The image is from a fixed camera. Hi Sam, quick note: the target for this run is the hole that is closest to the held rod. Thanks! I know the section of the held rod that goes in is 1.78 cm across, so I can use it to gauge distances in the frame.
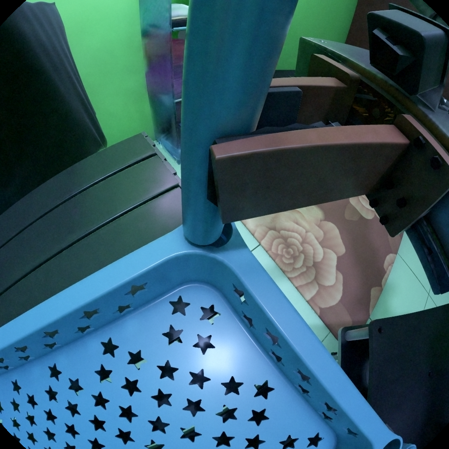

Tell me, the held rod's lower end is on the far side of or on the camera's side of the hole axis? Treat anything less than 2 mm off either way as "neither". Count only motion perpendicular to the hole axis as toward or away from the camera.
neither
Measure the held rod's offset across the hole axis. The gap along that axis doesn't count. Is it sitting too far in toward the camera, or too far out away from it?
Too far in toward the camera
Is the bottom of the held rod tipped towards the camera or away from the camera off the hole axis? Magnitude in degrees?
towards, 1.1 degrees
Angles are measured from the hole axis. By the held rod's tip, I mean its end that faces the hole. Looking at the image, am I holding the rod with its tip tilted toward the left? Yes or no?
Yes
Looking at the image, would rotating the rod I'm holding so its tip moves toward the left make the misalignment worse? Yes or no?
Yes
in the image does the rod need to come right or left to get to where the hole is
right
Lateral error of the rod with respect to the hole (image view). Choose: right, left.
Left
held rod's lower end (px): x=202, y=228
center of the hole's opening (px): x=211, y=229
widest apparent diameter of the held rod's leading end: 39 px
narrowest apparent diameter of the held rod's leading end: 33 px
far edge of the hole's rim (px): x=212, y=211
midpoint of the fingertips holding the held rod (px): x=207, y=154
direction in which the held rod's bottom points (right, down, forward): [-0.16, 0.54, 0.83]
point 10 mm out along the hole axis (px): x=212, y=217
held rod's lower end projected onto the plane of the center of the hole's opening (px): x=202, y=231
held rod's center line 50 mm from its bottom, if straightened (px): x=202, y=131
